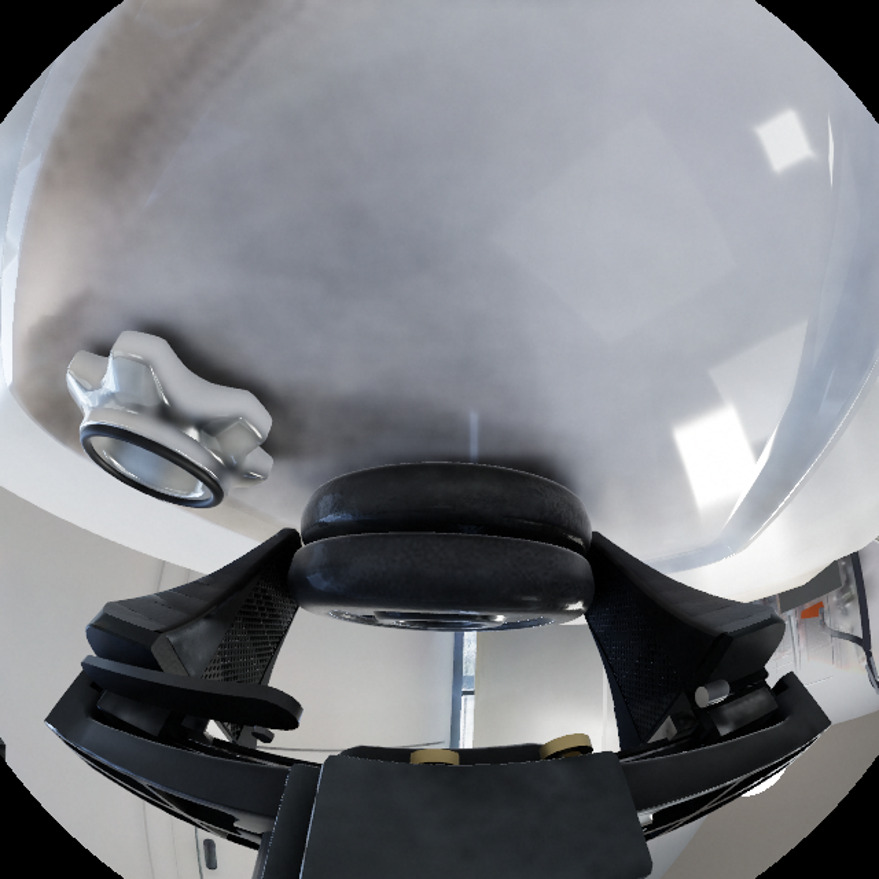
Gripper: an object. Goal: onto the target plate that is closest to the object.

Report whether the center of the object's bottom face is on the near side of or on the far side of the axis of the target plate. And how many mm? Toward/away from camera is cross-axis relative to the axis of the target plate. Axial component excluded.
Can't tell exactly from this view: somewhere between 2 mm to the near side and 8 mm to the far side. I'd look again from closer, or from another side.
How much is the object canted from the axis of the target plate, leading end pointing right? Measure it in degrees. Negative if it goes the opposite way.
0
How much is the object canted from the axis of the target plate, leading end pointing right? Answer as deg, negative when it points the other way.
0
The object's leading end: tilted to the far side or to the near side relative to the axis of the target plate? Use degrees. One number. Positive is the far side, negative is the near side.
1
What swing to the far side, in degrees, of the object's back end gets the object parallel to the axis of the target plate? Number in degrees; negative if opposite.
1
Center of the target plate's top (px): [443, 566]
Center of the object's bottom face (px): [441, 575]
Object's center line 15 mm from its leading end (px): [439, 621]
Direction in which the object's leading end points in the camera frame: [0.04, -0.84, 0.54]
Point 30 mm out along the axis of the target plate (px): [438, 659]
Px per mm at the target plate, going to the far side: 0.6
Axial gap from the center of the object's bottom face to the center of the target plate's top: 3 mm
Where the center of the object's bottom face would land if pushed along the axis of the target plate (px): [441, 566]
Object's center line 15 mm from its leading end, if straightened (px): [439, 621]
